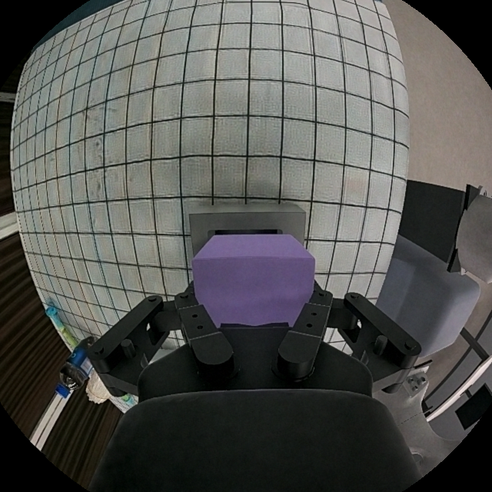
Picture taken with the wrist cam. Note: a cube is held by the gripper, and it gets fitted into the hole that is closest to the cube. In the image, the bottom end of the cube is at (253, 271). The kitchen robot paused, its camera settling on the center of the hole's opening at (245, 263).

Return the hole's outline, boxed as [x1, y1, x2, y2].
[207, 229, 283, 292]
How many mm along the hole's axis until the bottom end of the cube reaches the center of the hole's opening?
17.8 mm
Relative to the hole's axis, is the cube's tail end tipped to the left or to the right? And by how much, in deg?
0°
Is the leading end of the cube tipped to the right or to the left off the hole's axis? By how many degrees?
0°
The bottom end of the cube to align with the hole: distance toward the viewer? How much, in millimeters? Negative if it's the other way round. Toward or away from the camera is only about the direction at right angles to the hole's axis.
-1.0
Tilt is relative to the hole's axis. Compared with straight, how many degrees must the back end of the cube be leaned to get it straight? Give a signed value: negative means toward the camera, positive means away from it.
+7°
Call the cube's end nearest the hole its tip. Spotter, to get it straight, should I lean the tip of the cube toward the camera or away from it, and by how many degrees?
Toward the camera, 7°
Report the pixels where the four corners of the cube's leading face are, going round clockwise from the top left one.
(212, 234), (292, 233), (288, 302), (217, 303)
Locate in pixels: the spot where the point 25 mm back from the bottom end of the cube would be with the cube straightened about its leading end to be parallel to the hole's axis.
(253, 286)
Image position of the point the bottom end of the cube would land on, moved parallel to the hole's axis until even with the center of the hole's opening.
(253, 262)
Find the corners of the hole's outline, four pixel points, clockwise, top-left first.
(207, 230), (283, 229), (279, 292), (213, 292)
